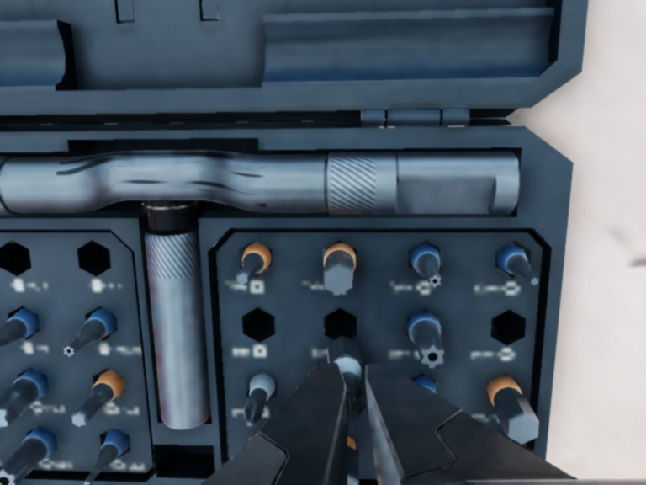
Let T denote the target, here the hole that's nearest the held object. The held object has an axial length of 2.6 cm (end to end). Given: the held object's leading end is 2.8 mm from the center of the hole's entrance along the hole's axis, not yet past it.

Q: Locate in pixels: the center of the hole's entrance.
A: (340, 325)
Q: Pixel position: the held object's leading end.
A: (342, 350)
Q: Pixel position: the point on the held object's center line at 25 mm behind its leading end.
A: (353, 413)
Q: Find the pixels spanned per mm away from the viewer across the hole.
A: 4.3
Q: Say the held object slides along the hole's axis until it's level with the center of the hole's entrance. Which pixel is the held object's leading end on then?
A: (342, 344)
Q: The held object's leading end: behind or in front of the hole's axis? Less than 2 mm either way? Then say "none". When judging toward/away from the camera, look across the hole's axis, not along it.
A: Behind
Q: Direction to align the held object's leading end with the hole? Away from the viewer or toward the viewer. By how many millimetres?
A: Toward, 4.3 mm
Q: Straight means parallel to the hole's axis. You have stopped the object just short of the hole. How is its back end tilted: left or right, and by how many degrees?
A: Right, 6°
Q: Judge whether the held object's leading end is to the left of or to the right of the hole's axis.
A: Right
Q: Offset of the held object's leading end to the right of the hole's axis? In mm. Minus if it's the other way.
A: 0.7
